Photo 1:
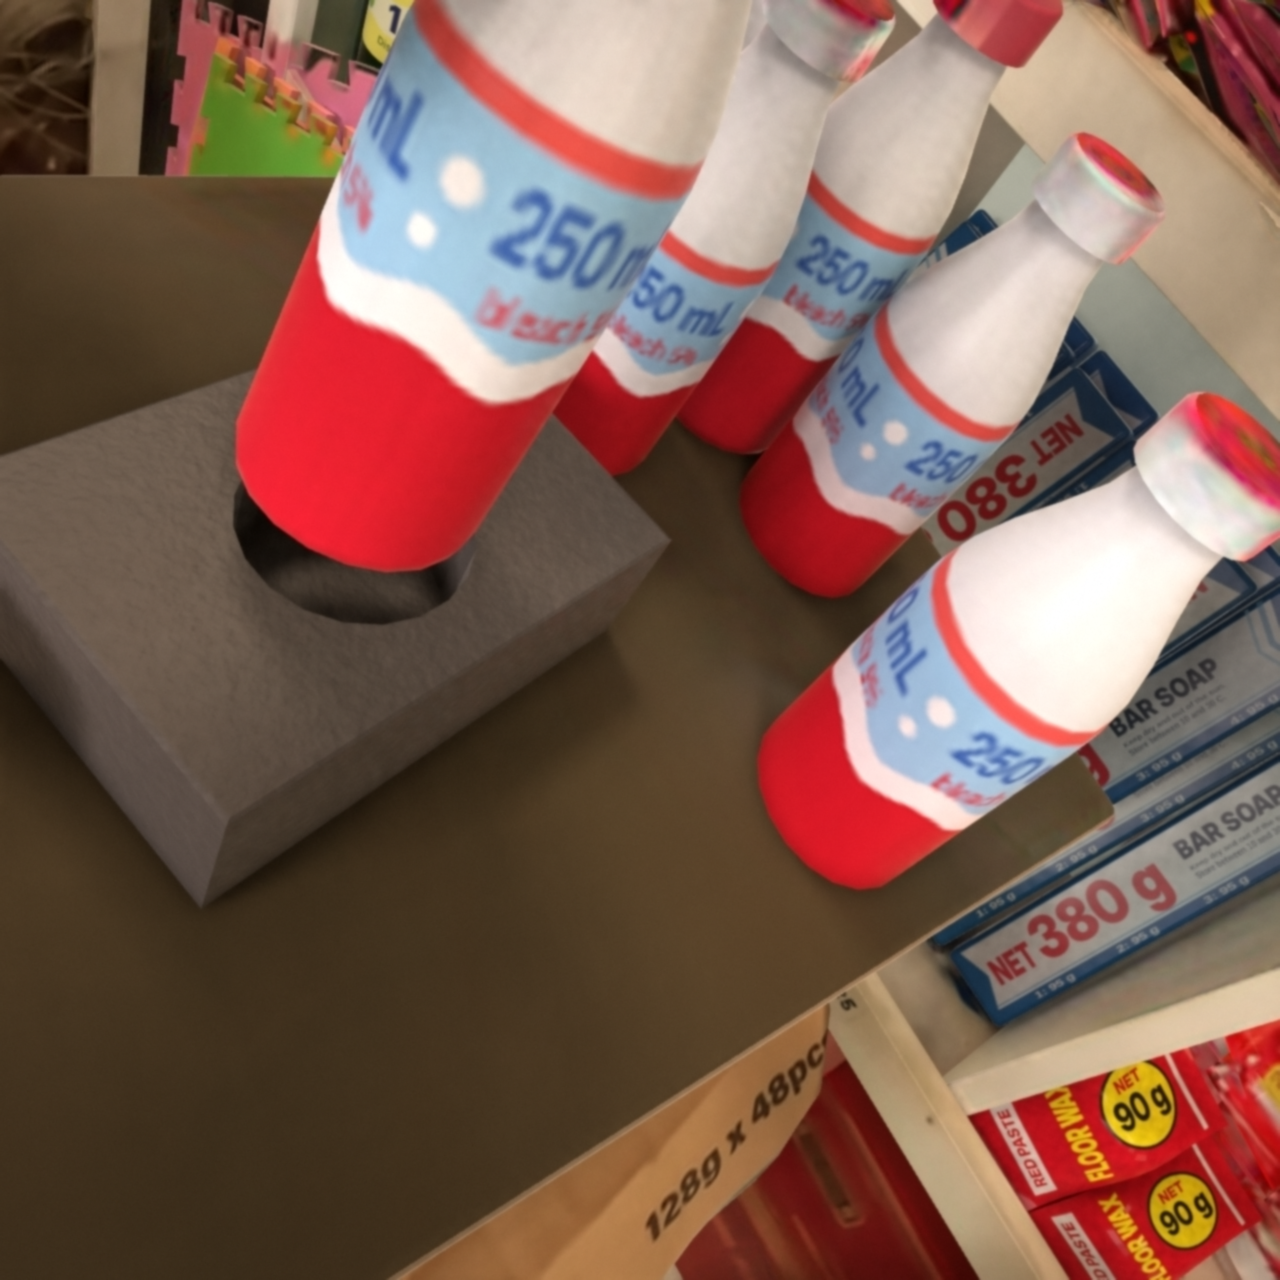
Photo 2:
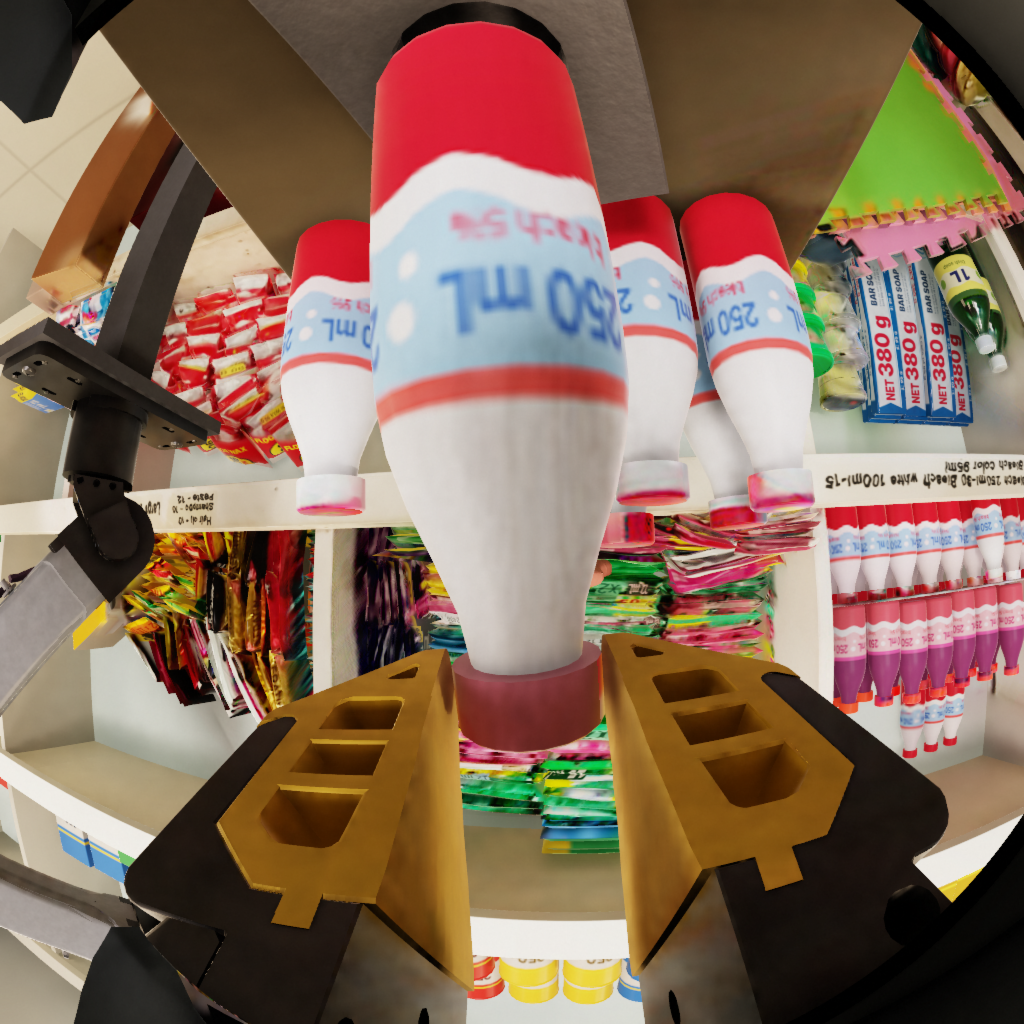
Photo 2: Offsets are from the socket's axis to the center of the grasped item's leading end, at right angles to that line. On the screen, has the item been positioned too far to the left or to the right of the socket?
It has been positioned too far to the left.

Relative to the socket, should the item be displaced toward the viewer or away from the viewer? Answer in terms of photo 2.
Away from the viewer

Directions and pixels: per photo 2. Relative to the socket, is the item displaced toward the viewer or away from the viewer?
Toward the viewer

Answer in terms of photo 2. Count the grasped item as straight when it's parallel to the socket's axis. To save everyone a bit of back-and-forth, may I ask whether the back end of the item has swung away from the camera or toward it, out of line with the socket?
Away

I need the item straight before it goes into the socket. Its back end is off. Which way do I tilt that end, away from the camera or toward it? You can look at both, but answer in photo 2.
Toward the camera.

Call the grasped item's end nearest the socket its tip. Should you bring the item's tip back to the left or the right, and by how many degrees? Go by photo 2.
The right, 6°
